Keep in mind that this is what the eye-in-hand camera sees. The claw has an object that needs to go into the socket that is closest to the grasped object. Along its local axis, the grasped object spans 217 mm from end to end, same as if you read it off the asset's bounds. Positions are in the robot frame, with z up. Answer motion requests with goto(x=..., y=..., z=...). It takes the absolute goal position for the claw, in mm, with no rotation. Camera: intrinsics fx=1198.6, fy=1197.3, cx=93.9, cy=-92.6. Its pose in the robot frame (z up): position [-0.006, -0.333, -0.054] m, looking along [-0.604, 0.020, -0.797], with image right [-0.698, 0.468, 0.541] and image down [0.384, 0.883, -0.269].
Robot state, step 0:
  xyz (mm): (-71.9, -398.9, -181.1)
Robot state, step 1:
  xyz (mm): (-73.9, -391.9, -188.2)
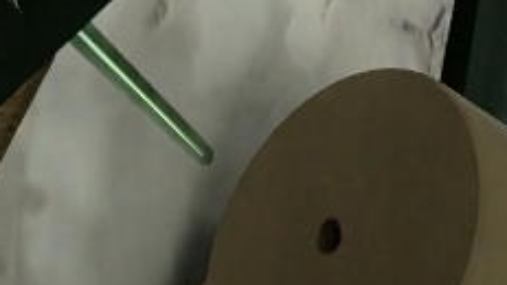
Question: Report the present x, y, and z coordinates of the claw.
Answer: (-73.9, -391.9, -188.2)

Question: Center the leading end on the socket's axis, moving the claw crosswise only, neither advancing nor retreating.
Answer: goto(x=-70.9, y=-389.8, z=-181.9)

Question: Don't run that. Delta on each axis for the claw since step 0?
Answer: (-2.0, 7.0, -7.1)
